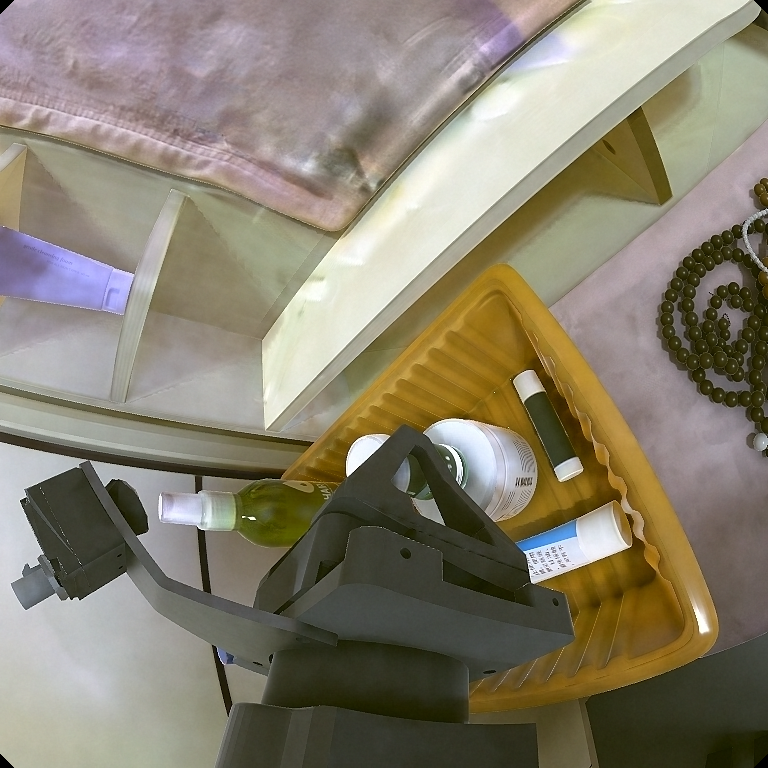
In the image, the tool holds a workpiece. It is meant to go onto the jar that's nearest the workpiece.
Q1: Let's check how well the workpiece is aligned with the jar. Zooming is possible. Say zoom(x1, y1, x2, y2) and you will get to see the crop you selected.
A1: zoom(340, 410, 470, 540)
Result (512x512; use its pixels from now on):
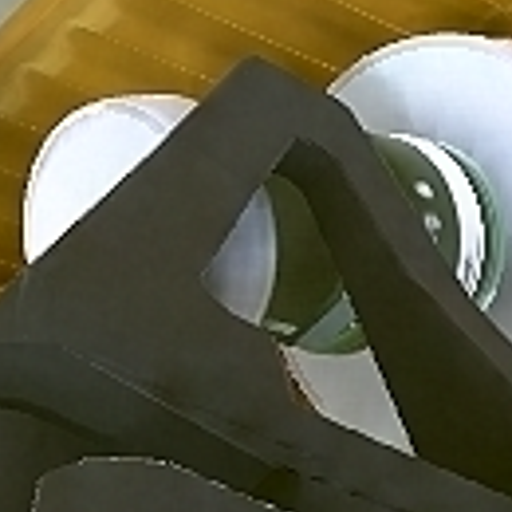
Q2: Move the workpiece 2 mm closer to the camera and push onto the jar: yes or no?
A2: No. That move goes the wrong way. Swing the workpiece's tail end 8° up in the image and 3° farther from the camera, pivoting on its leading end. Shift the workpiece 2 mm farther from the camera. Then push it straight on.
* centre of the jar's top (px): (274, 240)
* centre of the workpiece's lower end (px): (172, 234)
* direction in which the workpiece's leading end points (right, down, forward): [0.72, 0.07, 0.69]
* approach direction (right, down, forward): [0.75, 0.20, 0.63]
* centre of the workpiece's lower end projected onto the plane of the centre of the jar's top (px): (284, 241)
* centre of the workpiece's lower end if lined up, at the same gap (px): (163, 233)
